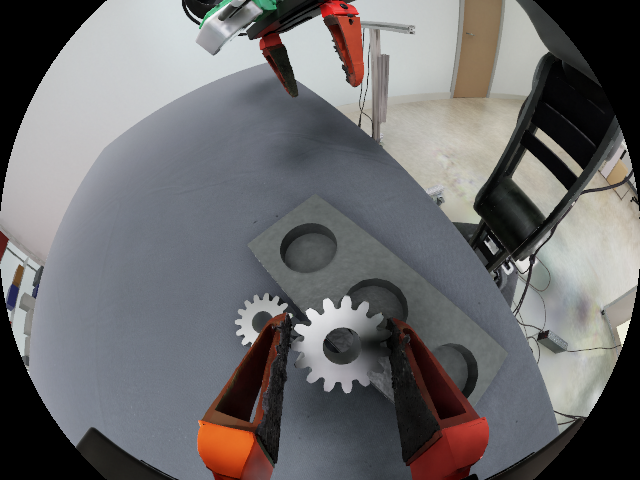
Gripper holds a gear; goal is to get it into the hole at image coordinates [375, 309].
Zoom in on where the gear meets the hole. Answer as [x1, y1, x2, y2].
[220, 240, 430, 450]
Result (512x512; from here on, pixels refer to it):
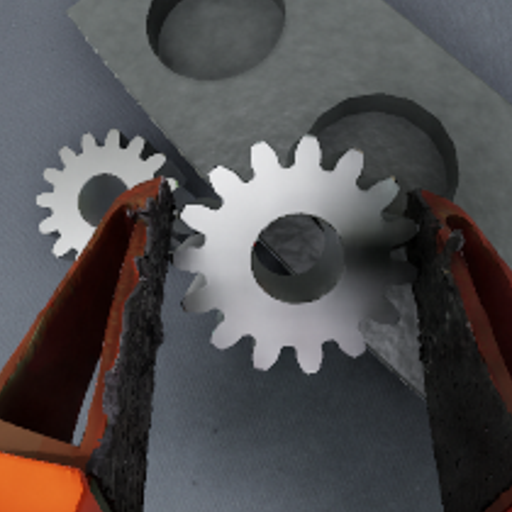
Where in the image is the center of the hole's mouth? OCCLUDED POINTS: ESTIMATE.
[378, 169]
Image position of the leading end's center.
[288, 241]
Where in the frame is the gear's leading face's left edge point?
[188, 243]
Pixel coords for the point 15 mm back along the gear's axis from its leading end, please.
[294, 250]
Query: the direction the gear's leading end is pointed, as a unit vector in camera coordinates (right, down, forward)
[0.02, 0.32, 0.95]
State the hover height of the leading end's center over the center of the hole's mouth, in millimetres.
27.4
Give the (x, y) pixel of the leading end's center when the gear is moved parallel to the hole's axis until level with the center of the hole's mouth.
[293, 253]
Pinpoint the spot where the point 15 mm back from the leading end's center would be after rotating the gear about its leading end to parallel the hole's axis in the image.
[285, 231]
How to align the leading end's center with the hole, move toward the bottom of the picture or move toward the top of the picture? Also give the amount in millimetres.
21.5 mm up
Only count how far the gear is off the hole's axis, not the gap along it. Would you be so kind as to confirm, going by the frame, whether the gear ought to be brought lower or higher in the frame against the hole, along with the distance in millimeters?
Higher, 21.5 mm
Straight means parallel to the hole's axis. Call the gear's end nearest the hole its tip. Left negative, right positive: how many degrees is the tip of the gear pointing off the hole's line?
-6°
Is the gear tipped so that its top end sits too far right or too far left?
right
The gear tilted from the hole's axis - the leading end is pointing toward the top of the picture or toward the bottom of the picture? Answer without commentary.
up
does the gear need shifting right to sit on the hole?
yes
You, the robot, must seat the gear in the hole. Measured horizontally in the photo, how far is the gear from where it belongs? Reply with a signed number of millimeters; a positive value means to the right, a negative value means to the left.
-23.6 mm
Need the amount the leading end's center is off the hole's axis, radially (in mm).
32.0
